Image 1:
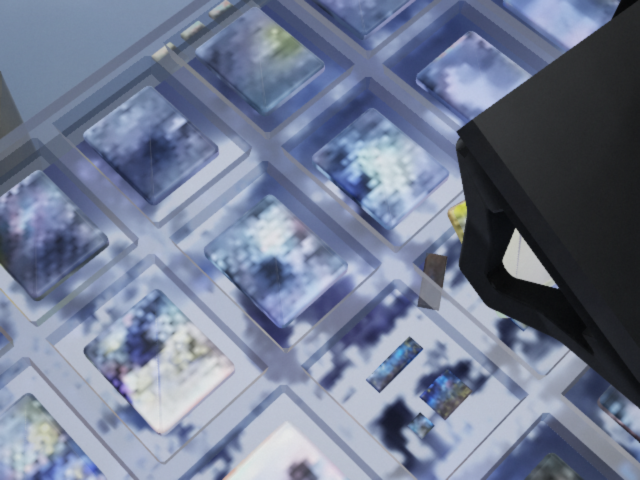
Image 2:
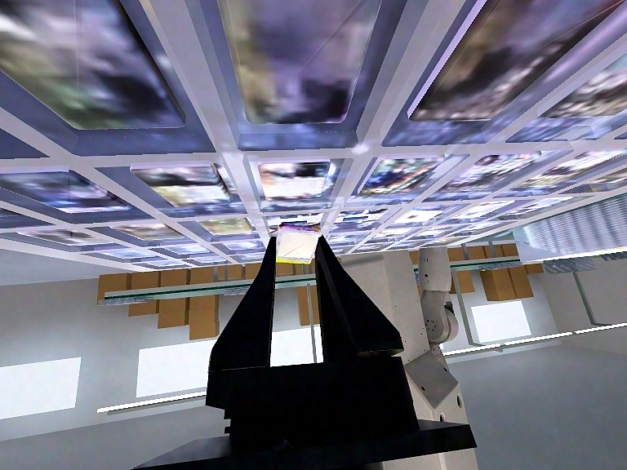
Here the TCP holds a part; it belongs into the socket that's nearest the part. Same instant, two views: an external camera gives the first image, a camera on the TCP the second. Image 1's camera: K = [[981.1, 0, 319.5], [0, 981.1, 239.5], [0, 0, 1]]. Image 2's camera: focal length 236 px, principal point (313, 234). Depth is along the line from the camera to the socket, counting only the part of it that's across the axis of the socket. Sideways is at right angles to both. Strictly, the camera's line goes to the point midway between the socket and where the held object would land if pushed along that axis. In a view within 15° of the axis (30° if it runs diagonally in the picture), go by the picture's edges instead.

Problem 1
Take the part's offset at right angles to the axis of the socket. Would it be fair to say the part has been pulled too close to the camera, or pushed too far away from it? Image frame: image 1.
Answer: pushed

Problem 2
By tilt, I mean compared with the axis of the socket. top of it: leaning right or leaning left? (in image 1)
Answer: right

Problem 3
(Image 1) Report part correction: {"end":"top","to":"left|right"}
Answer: {"end":"top","to":"left"}

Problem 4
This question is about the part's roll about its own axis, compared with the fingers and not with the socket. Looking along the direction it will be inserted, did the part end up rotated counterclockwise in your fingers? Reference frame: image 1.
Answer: No

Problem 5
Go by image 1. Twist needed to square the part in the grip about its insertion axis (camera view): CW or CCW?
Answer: CCW

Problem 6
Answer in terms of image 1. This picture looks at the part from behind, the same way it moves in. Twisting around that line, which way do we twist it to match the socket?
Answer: Counterclockwise.

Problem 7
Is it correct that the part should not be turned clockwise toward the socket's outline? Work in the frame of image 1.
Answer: Yes

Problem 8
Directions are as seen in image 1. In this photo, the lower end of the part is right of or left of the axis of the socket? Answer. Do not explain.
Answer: left

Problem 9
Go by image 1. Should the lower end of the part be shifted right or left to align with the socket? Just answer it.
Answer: right

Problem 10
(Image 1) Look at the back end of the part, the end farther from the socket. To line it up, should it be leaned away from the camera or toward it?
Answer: Away

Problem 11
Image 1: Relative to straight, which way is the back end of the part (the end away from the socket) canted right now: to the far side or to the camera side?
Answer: Camera side

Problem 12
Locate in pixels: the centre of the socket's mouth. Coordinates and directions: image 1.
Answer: (520, 275)

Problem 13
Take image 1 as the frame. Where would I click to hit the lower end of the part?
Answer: (508, 243)

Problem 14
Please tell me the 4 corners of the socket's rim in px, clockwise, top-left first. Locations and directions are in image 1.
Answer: (412, 262), (499, 181), (630, 288), (544, 378)

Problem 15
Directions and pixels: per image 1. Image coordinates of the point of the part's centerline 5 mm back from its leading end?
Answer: (518, 241)

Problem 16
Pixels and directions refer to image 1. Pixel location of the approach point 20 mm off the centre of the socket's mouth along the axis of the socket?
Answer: (536, 242)

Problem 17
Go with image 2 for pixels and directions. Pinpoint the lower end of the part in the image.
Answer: (295, 242)

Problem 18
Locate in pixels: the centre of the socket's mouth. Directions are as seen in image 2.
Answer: (295, 226)

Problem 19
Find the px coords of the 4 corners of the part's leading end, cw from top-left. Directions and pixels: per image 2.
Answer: (278, 222), (321, 226), (309, 258), (272, 256)

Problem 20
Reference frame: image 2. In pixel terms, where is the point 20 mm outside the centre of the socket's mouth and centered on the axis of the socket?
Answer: (298, 258)

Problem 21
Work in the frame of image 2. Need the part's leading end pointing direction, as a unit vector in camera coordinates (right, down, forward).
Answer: [-0.11, -0.74, 0.67]

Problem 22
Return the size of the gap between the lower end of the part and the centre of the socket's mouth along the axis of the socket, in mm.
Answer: 8.6 mm

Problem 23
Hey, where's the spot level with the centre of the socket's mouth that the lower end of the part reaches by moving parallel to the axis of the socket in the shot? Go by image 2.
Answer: (294, 229)

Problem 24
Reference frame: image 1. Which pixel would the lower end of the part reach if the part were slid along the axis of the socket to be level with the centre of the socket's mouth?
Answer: (502, 257)

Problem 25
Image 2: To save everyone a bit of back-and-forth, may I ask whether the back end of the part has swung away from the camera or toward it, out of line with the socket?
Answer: Toward

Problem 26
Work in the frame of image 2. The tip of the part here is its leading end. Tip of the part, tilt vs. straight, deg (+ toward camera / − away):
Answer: -28°
